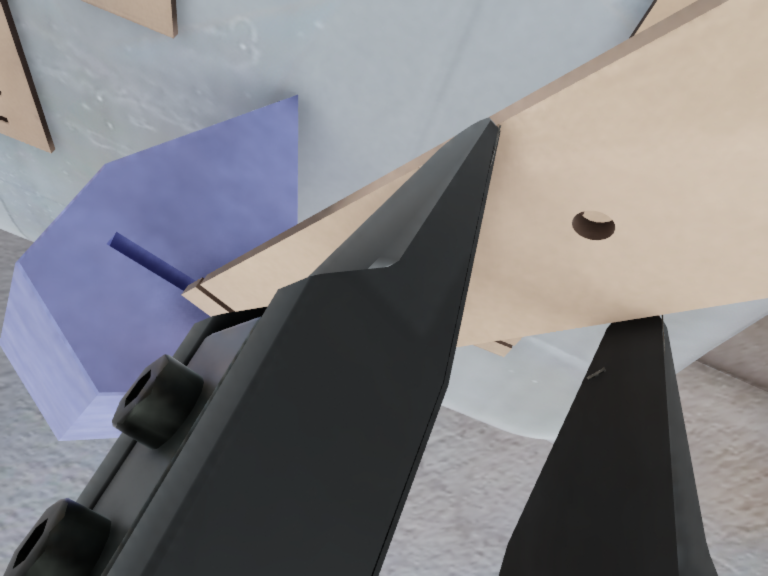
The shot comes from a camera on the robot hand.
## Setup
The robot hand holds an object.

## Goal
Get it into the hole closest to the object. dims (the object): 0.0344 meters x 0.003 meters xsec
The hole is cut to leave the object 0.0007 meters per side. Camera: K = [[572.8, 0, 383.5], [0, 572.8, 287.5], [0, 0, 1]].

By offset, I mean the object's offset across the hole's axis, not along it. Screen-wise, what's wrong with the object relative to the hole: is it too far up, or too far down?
It's too far down on the screen.
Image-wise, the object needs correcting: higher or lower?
Higher
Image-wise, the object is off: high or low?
Low
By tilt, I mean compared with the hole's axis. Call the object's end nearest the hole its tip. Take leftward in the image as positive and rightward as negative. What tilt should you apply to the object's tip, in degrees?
-4°
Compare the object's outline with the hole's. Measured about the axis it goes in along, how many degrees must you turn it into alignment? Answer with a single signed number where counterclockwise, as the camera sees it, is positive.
+3 degrees
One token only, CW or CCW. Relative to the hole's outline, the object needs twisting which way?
CCW
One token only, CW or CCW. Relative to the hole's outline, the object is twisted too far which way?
CW
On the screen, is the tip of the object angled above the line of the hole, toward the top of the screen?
Yes
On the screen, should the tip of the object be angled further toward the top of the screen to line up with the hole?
No
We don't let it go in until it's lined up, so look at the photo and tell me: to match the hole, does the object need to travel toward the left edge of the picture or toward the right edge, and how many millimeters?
Toward the left edge, 16.5 mm
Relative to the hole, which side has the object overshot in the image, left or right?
Right
